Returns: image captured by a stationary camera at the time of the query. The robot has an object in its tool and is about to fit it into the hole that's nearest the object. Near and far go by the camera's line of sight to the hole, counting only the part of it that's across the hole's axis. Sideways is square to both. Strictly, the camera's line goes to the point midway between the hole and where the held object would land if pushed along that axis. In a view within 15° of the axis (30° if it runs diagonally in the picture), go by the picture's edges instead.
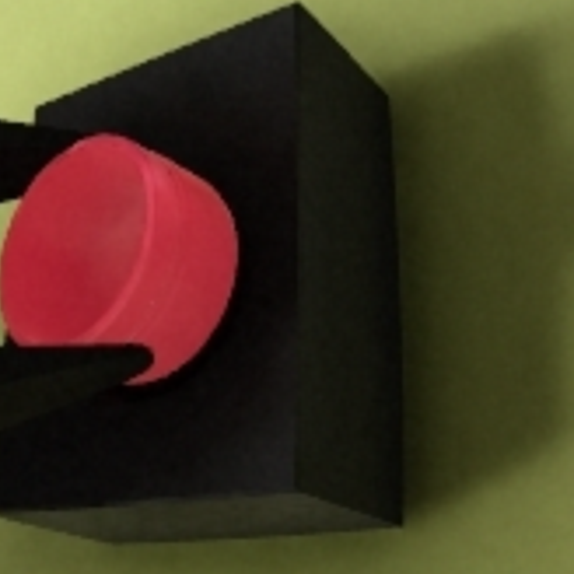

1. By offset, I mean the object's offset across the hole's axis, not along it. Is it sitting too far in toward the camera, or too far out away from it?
Too far in toward the camera
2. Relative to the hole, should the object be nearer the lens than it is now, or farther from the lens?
Farther
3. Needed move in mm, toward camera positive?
-3 mm
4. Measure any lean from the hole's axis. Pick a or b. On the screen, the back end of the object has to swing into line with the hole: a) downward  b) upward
b
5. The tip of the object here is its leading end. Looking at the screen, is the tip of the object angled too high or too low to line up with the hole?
Too high
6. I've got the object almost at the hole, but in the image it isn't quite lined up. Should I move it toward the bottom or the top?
bottom
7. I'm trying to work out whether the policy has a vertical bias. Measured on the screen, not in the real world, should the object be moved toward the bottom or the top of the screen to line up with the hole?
Bottom
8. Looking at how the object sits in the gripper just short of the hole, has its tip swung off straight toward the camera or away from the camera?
Its tip has swung 3.3° toward the camera.
